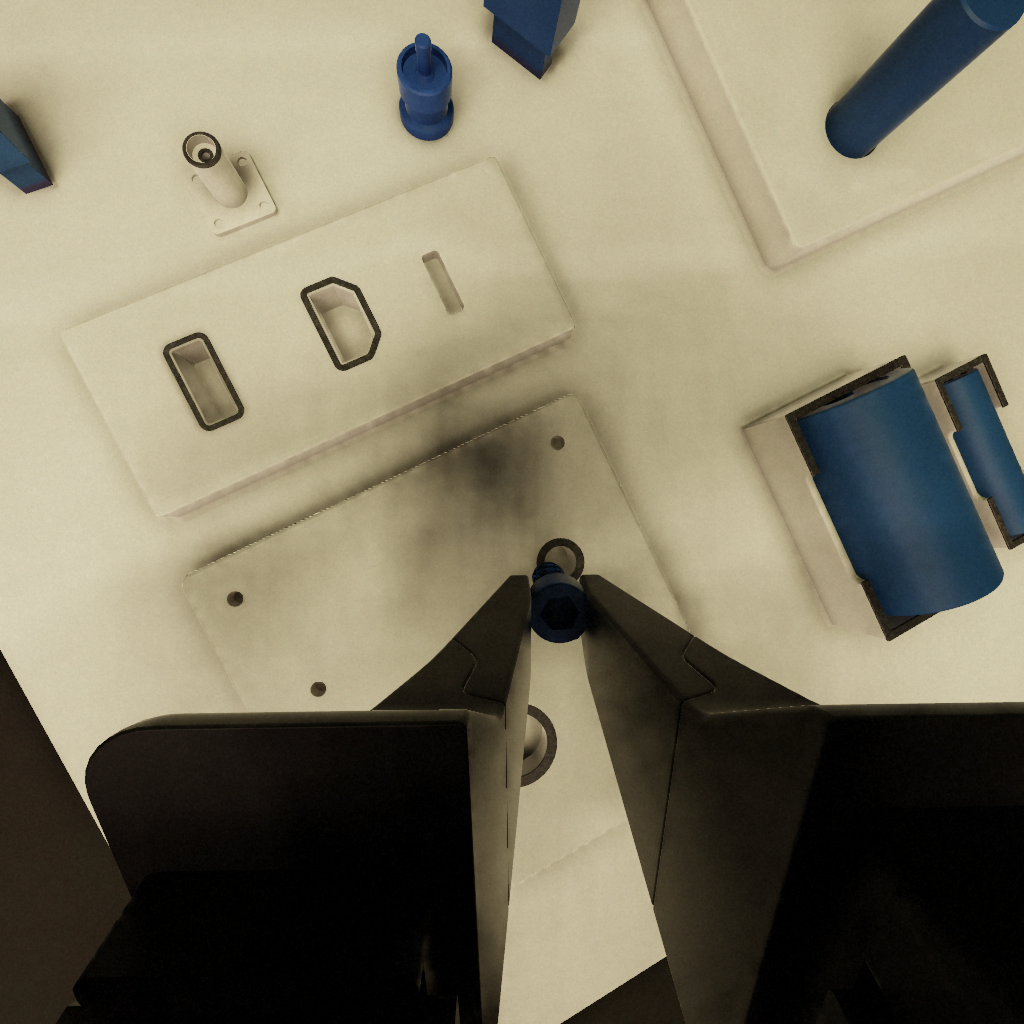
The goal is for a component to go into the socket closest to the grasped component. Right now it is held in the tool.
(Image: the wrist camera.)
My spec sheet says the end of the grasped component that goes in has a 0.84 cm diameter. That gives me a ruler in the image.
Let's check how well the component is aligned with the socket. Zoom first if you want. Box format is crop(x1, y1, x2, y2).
crop(500, 510, 630, 640)
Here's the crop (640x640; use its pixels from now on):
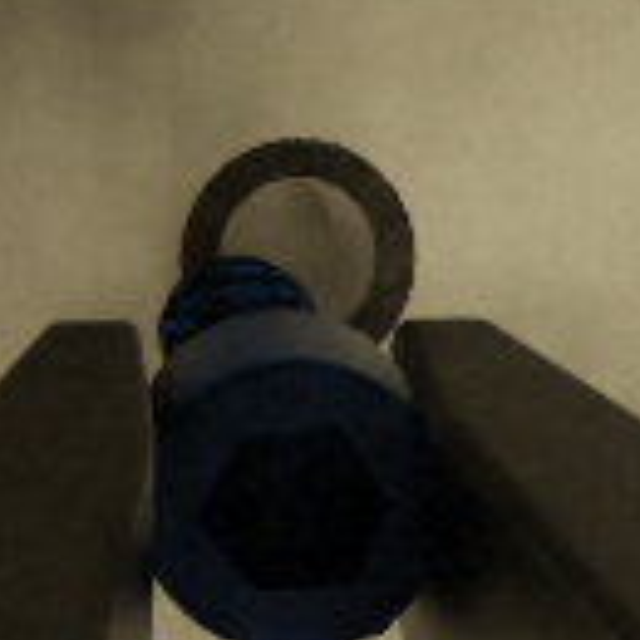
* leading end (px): (236, 329)
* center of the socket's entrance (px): (298, 259)
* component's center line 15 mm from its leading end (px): (260, 410)
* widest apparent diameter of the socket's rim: 164 px
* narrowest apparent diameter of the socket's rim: 158 px
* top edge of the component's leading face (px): (236, 251)
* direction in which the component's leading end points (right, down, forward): [0.00, -0.12, 0.99]
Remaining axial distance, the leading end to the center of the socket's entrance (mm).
Hard to tell when looking along the axis: roughly 0 to 10 mm. A look from the side would settle it.
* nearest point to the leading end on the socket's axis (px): (314, 265)
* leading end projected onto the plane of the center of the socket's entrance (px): (222, 321)
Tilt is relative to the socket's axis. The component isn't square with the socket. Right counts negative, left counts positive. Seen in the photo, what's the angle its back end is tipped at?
7°
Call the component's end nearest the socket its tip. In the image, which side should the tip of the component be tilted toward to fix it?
Left
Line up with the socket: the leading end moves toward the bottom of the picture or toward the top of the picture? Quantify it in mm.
up, 3.3 mm
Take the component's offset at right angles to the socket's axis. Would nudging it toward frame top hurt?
No
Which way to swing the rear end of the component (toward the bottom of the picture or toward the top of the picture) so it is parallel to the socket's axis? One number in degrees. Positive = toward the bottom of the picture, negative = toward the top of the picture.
-7
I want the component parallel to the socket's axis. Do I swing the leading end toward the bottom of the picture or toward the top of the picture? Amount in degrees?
down, 7 deg
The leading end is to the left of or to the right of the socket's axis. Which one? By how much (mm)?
left, 4.2 mm
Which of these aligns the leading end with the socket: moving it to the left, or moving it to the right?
right
